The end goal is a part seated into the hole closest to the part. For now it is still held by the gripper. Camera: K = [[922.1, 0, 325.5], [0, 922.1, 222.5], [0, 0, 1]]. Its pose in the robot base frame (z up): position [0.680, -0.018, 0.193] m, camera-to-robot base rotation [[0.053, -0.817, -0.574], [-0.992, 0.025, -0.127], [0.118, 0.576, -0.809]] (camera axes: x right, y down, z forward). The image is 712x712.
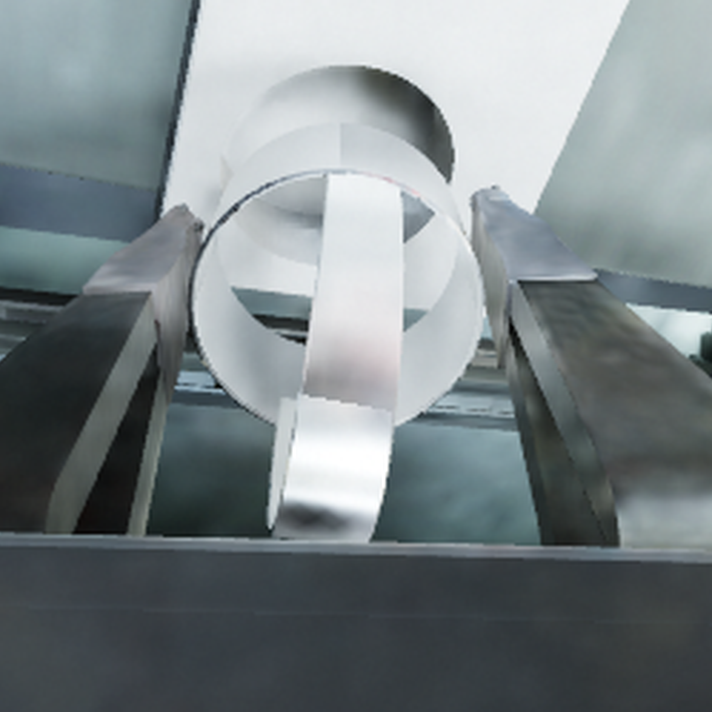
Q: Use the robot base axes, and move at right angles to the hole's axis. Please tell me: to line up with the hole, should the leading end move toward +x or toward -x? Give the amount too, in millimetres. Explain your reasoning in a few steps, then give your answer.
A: Move to the right ≈ 3.6 mm, along [0.24, -0.97, 0.00]
Move further from the camera ≈ 1.3 mm, along [-0.97, -0.24, 0.00]
x: 3.6 × 0.24 + 1.3 × -0.97 = -0.4 mm
=> 0.4 mm -x
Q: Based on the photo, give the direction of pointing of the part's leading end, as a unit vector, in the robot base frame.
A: [-0.25, -0.15, -0.96]
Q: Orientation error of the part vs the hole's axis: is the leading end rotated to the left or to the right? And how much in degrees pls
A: 5 degrees right
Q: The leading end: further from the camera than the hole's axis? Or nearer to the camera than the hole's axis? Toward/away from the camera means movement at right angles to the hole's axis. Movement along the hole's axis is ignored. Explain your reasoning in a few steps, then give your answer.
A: Leading end at [337, 243], hole at [338, 172]
Gap along the axis ≈ 27.2 mm
Pushed straight in, it lands at [322, 171]
Its miss has a component of 4.9 px nearer to the camera
Scale that way ≈ 3.72 px/mm
Offset = 4.9 / 3.72 = 1.3 mm
=> nearer
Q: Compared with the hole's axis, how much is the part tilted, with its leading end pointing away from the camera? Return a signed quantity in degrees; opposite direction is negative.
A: +16
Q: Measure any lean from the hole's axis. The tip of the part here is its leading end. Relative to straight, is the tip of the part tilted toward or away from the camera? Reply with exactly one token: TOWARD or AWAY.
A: AWAY
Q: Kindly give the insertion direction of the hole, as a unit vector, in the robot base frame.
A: [0.00, 0.00, -1.00]
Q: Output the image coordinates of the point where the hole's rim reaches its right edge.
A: [454, 146]
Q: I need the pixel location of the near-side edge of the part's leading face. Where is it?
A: [313, 124]
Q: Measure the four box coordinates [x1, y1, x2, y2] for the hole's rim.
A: [220, 65, 454, 265]
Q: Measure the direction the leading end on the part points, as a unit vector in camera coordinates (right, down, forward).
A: [0.02, -0.35, 0.94]
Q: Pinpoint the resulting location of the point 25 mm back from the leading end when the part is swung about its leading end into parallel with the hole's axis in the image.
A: [355, 325]
